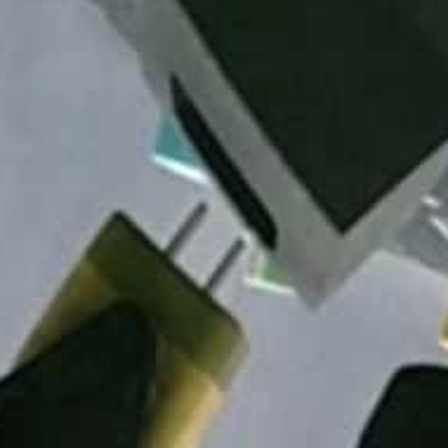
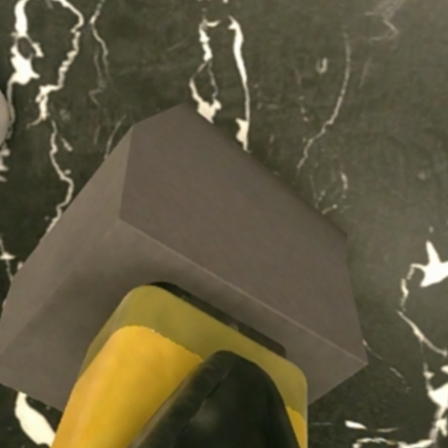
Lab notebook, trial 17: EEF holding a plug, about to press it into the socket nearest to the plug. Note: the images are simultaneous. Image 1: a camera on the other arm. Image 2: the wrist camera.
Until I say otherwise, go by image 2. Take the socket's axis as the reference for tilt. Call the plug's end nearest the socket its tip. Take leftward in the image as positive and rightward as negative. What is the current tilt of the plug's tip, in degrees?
-6.7°
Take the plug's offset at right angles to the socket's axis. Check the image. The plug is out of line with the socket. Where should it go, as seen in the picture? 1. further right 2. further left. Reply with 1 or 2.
2
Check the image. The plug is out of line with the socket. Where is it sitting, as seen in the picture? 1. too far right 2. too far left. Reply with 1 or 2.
1
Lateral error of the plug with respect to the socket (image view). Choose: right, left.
Right
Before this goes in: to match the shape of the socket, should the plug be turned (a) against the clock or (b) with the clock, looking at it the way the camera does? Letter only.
b
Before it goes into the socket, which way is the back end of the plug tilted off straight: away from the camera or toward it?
The back end is tilted 7.4° toward the camera.
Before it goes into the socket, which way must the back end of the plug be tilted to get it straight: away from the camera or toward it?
The back end must be tilted 7.4° away from the camera.
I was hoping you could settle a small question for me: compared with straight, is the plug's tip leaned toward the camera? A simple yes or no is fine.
No
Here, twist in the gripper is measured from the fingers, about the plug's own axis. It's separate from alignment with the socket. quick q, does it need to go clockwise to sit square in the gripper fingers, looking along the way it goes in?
yes
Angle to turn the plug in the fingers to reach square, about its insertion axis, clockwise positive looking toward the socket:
+7.8°
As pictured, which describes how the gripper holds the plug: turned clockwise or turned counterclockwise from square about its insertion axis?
It's held turned counterclockwise from square.
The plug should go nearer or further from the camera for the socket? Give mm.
Further, 15.2 mm.
